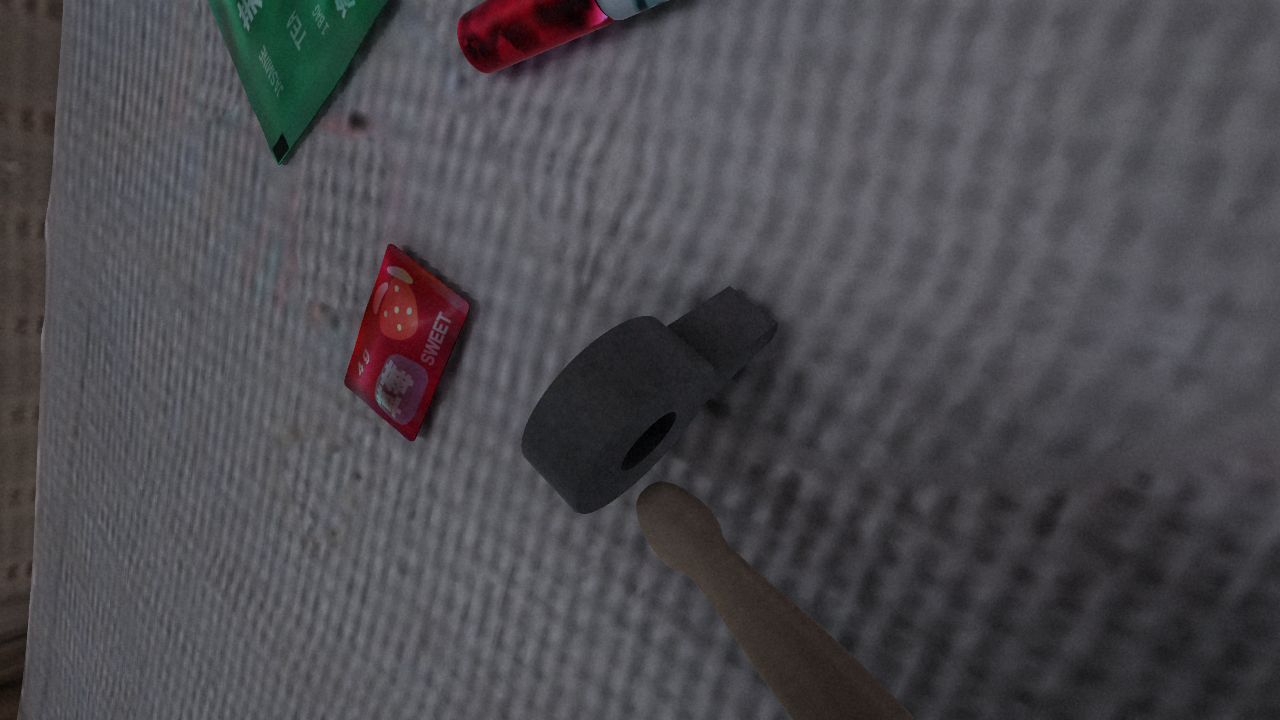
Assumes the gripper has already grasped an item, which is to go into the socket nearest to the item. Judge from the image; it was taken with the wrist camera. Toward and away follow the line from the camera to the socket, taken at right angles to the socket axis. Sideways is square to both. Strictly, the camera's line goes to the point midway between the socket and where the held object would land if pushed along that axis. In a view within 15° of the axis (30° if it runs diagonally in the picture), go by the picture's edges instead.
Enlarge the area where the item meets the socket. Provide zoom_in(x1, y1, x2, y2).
zoom_in(550, 350, 900, 700)
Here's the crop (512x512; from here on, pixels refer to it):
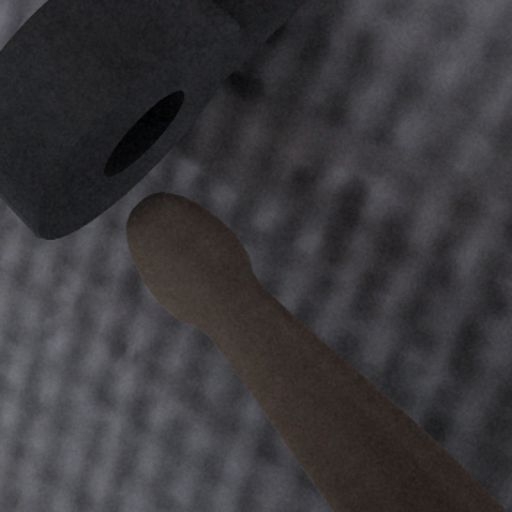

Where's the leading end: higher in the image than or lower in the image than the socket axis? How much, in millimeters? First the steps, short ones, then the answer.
Leading end at [139, 204], socket at [145, 133]
Gap along the axis ≈ 4.9 mm
Pushed straight in, it lands at [115, 179]
Its miss has a component of 53.7 px down in the image
Scale that way ≈ 7.34 px/mm
Offset = 53.7 / 7.34 = 7.3 mm
Answer: Lower, 7.3 mm

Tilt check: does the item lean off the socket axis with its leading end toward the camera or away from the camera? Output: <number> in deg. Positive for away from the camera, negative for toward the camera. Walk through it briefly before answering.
If it were straight, the item would be seen about 79° from end-on
It's seen about 76° from end-on
Its tail end leans 79 - 76 = 3° toward the camera, so its leading end points away from the camera
Answer: 3

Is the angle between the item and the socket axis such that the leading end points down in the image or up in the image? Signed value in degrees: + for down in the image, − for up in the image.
-3

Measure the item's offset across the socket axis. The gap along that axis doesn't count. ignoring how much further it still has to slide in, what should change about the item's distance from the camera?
make it closer

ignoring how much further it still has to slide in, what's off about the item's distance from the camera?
it's too far
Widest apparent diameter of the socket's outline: 114 px
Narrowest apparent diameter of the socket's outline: 27 px
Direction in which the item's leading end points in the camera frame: [-0.65, -0.64, 0.40]
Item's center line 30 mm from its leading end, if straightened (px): [308, 371]
